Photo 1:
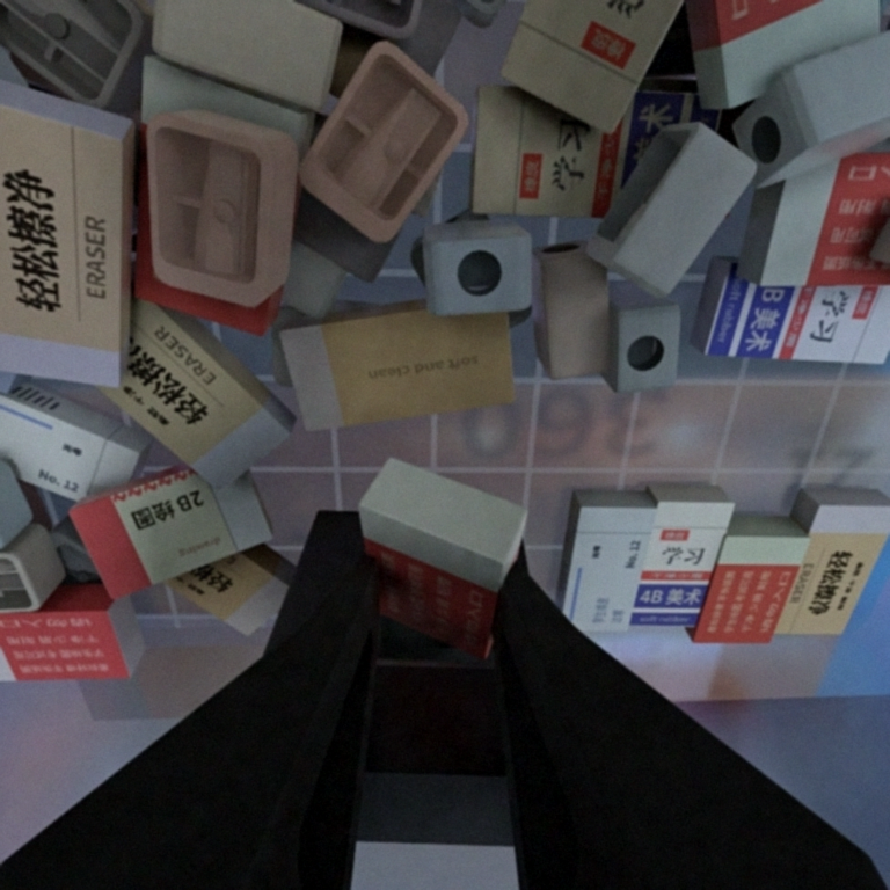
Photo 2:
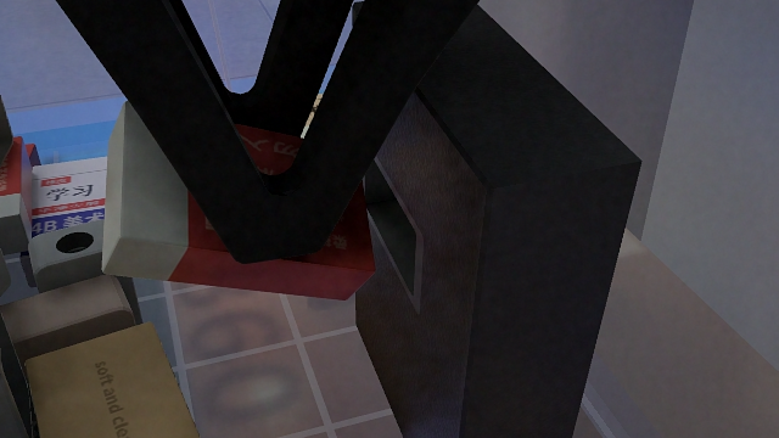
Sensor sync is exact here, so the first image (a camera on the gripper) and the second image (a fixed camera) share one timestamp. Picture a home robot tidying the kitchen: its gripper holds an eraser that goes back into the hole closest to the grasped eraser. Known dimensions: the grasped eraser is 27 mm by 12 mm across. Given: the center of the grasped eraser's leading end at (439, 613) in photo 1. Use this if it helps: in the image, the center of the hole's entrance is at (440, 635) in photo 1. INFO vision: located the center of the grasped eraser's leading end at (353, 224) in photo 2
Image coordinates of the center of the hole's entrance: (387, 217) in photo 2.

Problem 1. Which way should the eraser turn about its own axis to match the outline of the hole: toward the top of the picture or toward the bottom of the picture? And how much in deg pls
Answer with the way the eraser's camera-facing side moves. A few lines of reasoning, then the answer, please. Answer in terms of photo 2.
Across its leading end, its midline runs from (345, 165) to (362, 288)
Matched to the hole, that would run from (334, 184) to (375, 269)
So it's rolled about 23° toward the bottom of the picture
Answer: up, 23 deg
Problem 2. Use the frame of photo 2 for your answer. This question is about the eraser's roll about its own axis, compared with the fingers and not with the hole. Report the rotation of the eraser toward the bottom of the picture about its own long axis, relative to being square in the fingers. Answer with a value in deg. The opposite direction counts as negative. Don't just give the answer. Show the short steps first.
Across its leading end, its midline runs from (345, 165) to (362, 288)
Square in the fingers, that would run from (333, 186) to (376, 267)
So it's rolled about 25° toward the bottom of the picture
Answer: +25
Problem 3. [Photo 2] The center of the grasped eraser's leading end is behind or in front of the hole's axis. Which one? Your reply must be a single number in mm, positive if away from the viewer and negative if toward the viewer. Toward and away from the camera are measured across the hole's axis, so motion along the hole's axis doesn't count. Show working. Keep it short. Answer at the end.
Photo 2: leading end at (353, 224), hole at (387, 217)
Photo 1: leading end at (439, 613), hole at (440, 635)
Let g be the gap along the axis, d the offset away from photo 2's camera, and s the offset downward in photo 2
s ≈ 0.0 mm
In photo 2 it looks 6.7 mm out along the axis: 0.97 g + 0.26 d = 6.7
In photo 1 it looks -0.2 mm across the axis (right is positive): 0.78 d - 0.63 s = -0.2
Solving: g = 7.0 mm, d = -0.3 mm
Answer: -0.3
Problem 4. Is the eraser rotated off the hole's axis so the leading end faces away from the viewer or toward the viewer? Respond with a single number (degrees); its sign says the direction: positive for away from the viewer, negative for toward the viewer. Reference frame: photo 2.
+15
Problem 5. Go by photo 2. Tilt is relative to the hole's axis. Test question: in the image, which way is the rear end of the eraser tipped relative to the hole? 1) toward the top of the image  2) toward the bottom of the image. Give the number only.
1
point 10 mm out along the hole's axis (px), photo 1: (441, 602)
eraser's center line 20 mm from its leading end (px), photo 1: (440, 572)
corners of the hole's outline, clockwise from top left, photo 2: (364, 143), (416, 233), (413, 298), (364, 204)
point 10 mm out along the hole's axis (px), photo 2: (337, 226)
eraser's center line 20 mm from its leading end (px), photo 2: (252, 207)
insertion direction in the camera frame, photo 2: [0.95, -0.18, 0.26]
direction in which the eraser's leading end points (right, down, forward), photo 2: [0.86, 0.15, 0.48]
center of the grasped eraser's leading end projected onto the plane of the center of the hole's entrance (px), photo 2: (388, 217)
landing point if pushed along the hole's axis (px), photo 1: (439, 635)
